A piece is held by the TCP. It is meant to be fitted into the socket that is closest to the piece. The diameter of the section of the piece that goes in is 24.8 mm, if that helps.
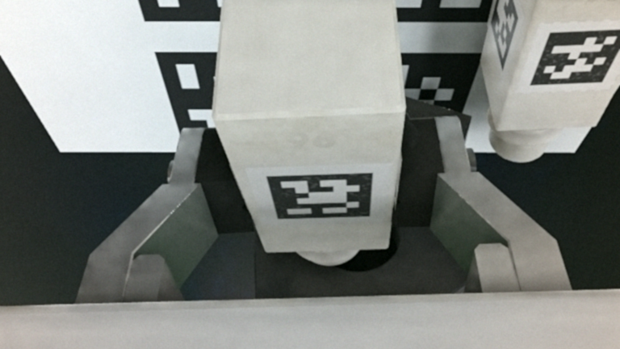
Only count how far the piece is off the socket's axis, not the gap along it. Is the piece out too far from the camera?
No
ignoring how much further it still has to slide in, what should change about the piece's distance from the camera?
make it farther
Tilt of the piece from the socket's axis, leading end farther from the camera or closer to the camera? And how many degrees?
Farther, 5°
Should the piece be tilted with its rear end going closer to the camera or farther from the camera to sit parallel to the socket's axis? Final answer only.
Farther
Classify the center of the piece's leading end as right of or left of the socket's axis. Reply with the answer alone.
Left
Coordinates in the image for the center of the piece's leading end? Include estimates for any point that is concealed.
(329, 233)
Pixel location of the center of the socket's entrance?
(357, 231)
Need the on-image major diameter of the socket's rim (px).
88 px
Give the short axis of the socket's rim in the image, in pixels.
78 px
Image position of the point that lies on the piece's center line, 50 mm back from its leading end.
(319, 145)
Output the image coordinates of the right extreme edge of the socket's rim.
(401, 228)
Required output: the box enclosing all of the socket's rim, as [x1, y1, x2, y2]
[313, 193, 401, 271]
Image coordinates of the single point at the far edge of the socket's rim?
(354, 193)
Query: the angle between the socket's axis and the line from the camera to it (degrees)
27°
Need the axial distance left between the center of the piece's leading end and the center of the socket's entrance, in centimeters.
0.30 cm
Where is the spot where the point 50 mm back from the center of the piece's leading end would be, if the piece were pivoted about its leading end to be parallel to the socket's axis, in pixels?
(318, 130)
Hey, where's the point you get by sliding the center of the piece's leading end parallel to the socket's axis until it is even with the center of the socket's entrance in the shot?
(330, 238)
